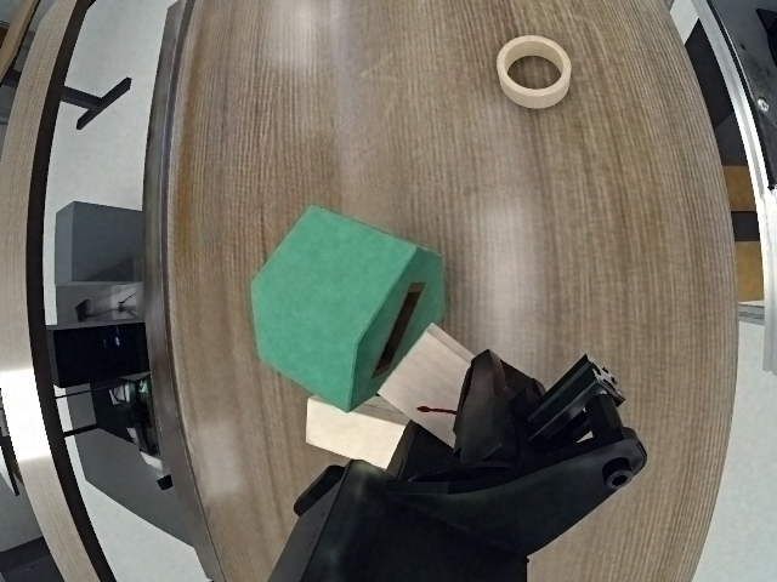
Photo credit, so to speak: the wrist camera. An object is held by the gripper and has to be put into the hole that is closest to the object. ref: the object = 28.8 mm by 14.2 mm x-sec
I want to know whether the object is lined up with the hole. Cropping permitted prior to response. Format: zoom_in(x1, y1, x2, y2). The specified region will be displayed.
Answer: zoom_in(300, 230, 510, 440)
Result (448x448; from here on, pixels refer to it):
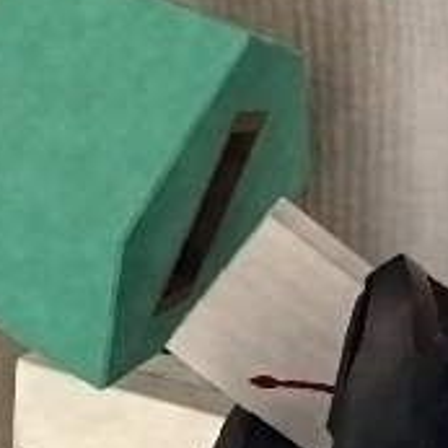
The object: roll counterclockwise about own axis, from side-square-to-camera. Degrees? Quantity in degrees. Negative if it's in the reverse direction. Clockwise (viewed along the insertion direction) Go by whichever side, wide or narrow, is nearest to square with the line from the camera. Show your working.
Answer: Across its leading end, its midline runs from (173, 332) to (276, 203)
Square to the camera, that would run from (168, 339) to (276, 201)
So it's rolled about 21° counterclockwise
Answer: 21
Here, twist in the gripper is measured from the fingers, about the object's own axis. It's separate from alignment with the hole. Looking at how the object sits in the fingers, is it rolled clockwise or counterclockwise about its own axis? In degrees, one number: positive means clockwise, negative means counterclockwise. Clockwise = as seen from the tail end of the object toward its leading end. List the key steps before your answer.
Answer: Across its leading end, its midline runs from (173, 332) to (276, 203)
Square in the fingers, that would run from (178, 325) to (272, 209)
So it's rolled about 11° clockwise
Answer: 11
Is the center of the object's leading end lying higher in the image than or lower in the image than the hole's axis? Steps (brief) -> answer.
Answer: Leading end at (223, 270), hole at (211, 213)
Gap along the axis ≈ 6.2 mm
Pushed straight in, it lands at (190, 253)
Its miss has a component of 45.8 px down in the image
Scale that way ≈ 6.06 px/mm
Offset = 45.8 / 6.06 = 7.6 mm
Answer: lower
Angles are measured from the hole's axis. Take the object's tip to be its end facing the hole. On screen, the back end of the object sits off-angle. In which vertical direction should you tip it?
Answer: Up
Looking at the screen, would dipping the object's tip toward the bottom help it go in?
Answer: Yes
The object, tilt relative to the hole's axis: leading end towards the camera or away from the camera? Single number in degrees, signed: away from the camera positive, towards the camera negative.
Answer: -13
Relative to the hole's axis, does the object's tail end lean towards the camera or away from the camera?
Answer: away
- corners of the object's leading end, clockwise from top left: (281, 194), (269, 214), (162, 347), (183, 317)
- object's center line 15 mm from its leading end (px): (295, 326)
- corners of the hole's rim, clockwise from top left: (231, 132), (258, 130), (193, 282), (161, 299)
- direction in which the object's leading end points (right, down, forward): [-0.79, -0.61, 0.11]
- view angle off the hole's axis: 75°
